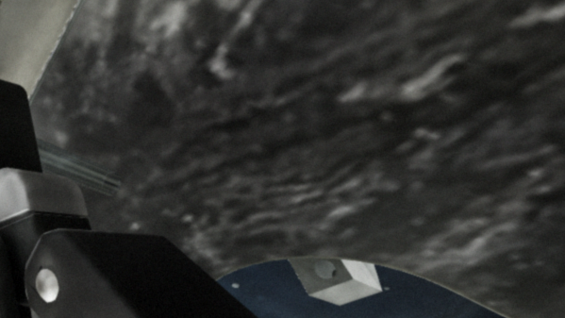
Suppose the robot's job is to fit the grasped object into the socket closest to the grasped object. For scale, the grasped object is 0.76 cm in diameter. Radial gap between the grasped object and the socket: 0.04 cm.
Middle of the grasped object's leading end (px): x=111, y=183
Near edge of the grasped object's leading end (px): x=121, y=187
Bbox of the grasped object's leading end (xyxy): [101, 170, 122, 196]
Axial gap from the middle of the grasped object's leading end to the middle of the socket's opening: 166 mm
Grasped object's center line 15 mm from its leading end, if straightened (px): x=78, y=169
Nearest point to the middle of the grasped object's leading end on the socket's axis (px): x=113, y=181
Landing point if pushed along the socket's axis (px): x=323, y=270
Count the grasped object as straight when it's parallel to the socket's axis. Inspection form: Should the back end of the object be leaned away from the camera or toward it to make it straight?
The back end should be leaned 7° toward the camera.
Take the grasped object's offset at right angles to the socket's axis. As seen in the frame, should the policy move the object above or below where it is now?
Above
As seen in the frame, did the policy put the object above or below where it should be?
Below
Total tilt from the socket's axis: 7°
